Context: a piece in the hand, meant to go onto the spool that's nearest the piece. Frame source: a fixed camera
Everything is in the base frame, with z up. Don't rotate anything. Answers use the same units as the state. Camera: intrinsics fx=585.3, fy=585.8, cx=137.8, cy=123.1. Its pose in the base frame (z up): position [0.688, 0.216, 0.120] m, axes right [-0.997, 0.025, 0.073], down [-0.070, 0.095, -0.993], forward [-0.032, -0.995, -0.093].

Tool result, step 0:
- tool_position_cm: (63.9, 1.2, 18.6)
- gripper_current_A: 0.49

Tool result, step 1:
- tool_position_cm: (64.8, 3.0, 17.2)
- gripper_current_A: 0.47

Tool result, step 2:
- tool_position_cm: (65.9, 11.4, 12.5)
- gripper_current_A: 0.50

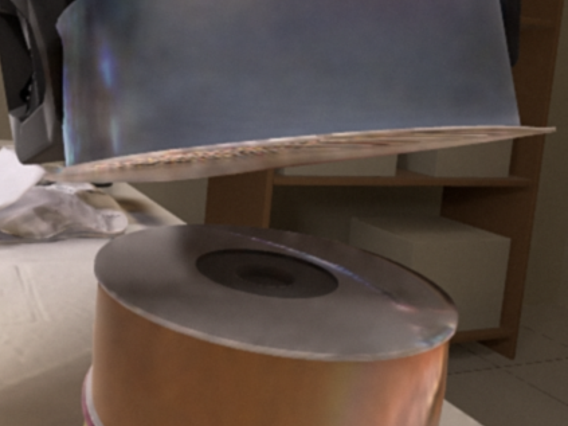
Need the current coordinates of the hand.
(65.9, 11.4, 12.5)
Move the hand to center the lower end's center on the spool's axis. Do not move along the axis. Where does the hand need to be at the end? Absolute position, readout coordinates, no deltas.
(65.8, 11.0, 12.5)
